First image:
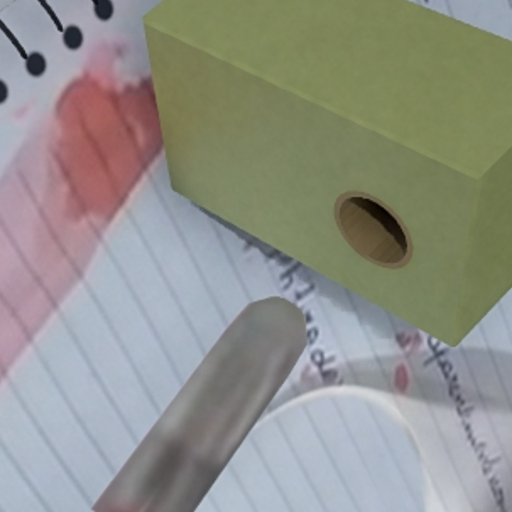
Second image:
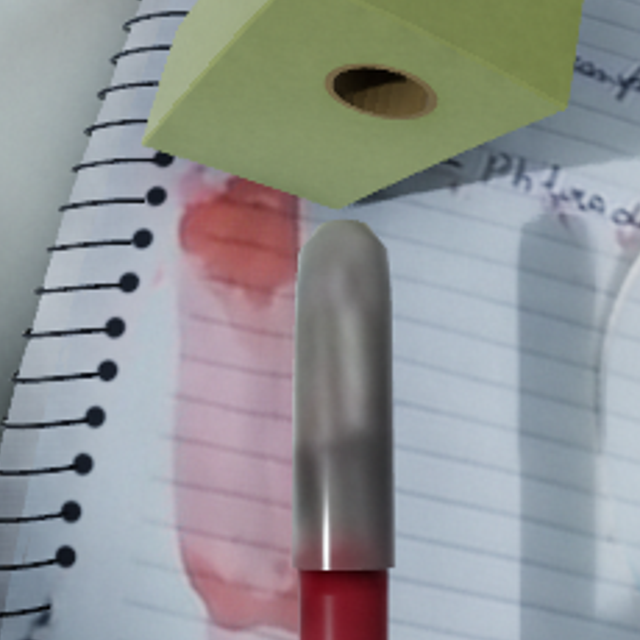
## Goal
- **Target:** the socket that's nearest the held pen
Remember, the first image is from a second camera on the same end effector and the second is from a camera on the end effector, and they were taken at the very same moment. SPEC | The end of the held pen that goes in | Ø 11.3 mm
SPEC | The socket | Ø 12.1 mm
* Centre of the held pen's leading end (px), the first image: [290, 306]
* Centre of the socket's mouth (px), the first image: [372, 230]
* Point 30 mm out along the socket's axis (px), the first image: [239, 361]
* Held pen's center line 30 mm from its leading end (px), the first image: [169, 473]
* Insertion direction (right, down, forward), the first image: [0.69, -0.67, 0.26]
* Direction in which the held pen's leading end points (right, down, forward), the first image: [0.59, -0.80, 0.15]
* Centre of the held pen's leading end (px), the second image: [344, 223]
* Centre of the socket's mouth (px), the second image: [380, 92]
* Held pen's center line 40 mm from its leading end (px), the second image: [343, 562]
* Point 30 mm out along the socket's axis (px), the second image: [331, 314]
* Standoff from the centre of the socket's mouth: 18.6 mm
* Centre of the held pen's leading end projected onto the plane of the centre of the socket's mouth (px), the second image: [374, 90]
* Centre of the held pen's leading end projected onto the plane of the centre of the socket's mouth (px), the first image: [371, 226]
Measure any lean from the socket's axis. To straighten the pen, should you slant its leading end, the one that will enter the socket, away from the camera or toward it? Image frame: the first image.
away
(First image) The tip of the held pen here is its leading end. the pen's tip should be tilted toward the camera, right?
no
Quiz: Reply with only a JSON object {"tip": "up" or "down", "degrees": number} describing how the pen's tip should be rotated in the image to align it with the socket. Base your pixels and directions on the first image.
{"tip": "down", "degrees": 9}
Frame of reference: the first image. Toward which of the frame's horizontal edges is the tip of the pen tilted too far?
Toward the top edge
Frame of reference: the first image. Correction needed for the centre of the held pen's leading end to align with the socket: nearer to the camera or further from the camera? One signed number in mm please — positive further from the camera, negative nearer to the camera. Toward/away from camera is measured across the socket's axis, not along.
0.6
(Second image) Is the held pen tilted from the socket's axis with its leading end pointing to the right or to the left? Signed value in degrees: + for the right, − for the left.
-11
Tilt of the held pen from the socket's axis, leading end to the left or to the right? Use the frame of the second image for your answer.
Left
